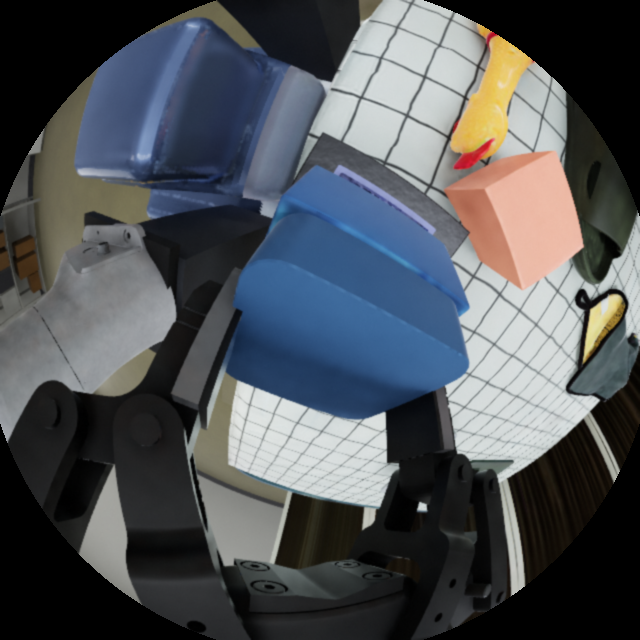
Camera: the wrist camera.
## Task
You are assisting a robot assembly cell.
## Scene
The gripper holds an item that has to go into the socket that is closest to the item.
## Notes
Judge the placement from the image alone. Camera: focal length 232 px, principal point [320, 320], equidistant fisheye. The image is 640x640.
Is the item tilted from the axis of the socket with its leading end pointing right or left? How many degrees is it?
Right, 2°
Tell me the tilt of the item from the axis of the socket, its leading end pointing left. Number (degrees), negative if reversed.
-2
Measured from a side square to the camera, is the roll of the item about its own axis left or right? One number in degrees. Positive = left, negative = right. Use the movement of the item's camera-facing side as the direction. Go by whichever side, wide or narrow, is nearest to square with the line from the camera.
-22
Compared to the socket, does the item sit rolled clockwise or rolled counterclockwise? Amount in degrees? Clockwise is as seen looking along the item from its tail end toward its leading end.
Counterclockwise, 1°
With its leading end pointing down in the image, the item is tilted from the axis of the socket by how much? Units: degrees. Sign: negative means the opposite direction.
-19
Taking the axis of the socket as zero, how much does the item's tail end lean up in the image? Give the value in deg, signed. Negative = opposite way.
-19
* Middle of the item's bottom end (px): [348, 257]
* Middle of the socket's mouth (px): [359, 241]
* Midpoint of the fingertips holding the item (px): [333, 337]
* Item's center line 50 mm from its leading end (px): [331, 352]
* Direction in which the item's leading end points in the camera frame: [0.18, -0.74, 0.65]
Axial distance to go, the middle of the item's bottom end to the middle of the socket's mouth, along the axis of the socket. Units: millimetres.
Hard to tell from nearly end-on: roughly 39 to 55 mm. A look from the side would settle it.
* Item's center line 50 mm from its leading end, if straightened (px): [337, 307]
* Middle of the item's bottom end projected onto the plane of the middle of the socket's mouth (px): [351, 240]
